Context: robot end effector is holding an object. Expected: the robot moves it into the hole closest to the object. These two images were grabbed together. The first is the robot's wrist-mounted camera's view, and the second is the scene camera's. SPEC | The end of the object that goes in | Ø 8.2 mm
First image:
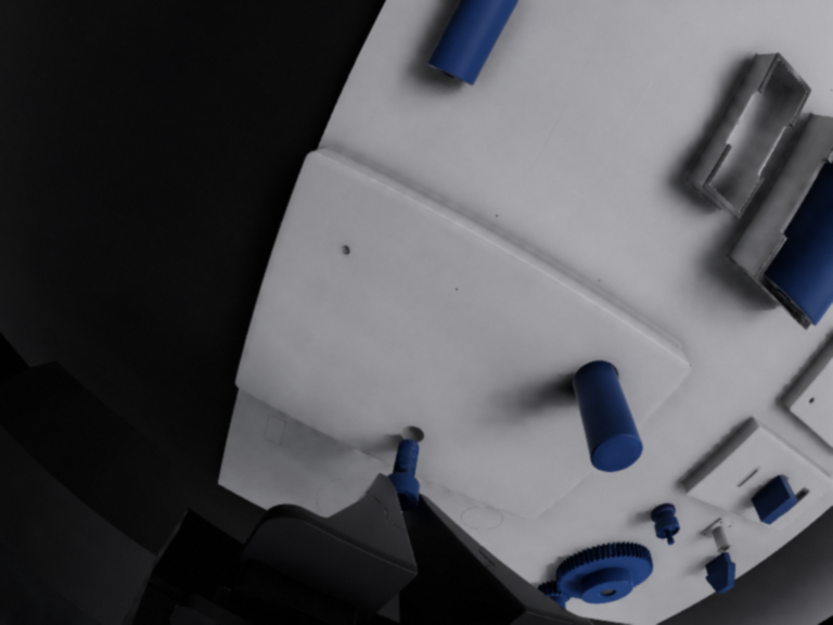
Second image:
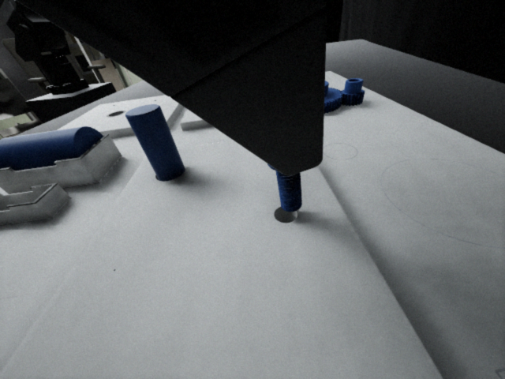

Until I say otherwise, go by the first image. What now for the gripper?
Swing the object's tail end 2.1 deg left and 3.7 deg away from the camera, pivoting on its leading end. Move the object 2.5 mm toward the camera. Then guide it straight in.
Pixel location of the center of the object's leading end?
(409, 446)
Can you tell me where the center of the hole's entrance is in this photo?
(412, 434)
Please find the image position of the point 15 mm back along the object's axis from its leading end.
(403, 473)
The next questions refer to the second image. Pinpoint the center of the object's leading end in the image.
(291, 204)
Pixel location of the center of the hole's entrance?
(285, 214)
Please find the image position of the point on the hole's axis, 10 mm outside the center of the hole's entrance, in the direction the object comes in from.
(285, 195)
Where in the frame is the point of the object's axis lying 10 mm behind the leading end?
(289, 185)
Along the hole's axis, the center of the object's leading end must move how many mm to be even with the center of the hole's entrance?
4.4 mm
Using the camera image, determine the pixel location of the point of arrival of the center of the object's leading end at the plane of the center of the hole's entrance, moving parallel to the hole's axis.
(291, 212)
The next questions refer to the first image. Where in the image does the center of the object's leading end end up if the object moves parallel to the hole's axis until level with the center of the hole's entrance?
(410, 438)
